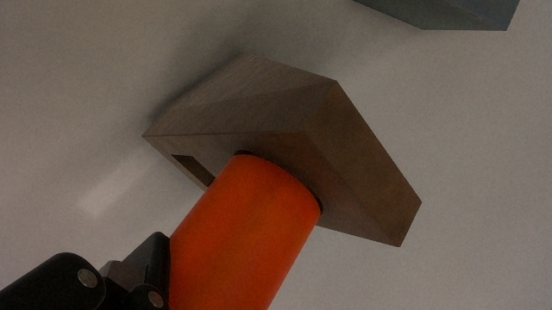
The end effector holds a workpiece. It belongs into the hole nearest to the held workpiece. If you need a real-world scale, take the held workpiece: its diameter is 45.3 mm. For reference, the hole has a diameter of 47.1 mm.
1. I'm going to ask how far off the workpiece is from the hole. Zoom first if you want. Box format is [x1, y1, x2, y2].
[170, 50, 430, 310]
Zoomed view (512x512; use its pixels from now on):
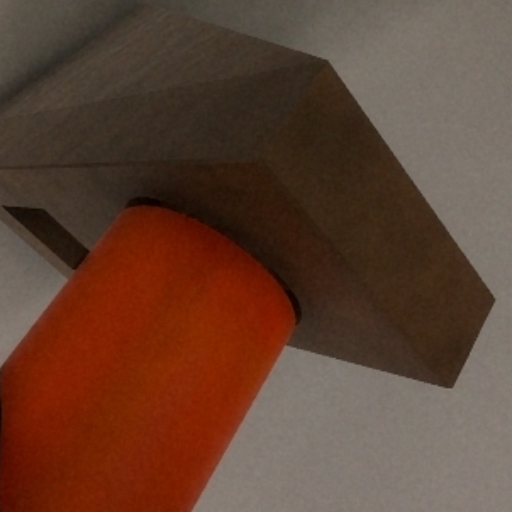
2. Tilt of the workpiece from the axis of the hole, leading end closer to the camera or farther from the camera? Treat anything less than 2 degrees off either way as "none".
farther
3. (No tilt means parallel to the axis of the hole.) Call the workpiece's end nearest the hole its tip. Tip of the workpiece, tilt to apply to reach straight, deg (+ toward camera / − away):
7°
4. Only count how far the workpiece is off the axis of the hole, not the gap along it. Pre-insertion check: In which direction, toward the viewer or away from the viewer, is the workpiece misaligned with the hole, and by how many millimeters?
Toward the viewer, 4.4 mm
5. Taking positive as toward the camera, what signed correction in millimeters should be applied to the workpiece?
-4.4 mm
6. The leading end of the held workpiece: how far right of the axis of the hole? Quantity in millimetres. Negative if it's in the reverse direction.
0.0
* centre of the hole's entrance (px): [210, 265]
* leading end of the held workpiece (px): [203, 276]
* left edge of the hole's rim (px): [124, 206]
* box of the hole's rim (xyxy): [124, 197, 301, 327]
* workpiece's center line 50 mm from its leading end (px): [66, 481]
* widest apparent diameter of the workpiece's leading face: 209 px
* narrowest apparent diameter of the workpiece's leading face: 84 px
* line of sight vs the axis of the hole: 72 degrees
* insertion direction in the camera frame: [0.54, -0.76, 0.37]
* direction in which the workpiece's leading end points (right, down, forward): [0.51, -0.72, 0.47]
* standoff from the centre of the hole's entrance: 4.3 mm
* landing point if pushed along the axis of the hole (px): [213, 260]
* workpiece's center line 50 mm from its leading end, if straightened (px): [63, 481]
